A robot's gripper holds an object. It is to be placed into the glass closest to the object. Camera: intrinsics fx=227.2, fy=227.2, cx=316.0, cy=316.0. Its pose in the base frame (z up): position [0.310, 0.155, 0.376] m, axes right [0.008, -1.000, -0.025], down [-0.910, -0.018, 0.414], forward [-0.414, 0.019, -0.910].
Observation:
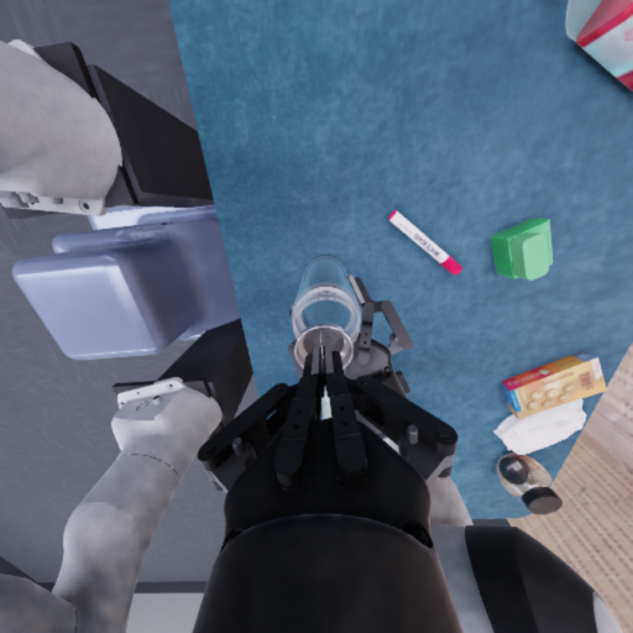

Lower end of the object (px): [323, 342]
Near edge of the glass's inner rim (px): [325, 300]
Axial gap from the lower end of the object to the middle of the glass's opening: 5.6 mm
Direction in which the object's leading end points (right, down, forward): [0.01, -0.44, 0.90]
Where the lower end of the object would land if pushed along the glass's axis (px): [323, 339]
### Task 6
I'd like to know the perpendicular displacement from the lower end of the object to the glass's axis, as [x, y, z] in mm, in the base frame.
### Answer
[12.1, -2.2, 0.0]
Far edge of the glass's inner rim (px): [326, 353]
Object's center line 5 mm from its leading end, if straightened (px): [323, 345]
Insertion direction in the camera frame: [0.03, -0.41, 0.91]
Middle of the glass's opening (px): [326, 328]
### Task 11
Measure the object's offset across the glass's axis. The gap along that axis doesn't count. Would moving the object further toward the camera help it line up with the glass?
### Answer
Yes
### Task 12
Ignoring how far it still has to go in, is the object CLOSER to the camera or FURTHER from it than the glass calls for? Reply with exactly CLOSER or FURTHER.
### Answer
FURTHER
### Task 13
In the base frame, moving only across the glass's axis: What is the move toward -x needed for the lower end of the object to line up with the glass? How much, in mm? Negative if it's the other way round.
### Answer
-12.1
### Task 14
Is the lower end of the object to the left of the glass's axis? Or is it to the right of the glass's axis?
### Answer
Left
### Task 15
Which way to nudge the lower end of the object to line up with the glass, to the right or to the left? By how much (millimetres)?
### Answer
2.7 mm right
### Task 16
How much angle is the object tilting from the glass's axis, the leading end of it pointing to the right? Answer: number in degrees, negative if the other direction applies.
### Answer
-1
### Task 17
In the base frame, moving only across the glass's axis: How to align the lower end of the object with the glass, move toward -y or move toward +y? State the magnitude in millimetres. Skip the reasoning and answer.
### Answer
2.2 mm -y
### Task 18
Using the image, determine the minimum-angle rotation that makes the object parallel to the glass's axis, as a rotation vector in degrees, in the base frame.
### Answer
[-1, 1, 0]
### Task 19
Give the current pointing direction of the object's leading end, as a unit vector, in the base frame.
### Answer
[0.02, 0.02, -1.00]
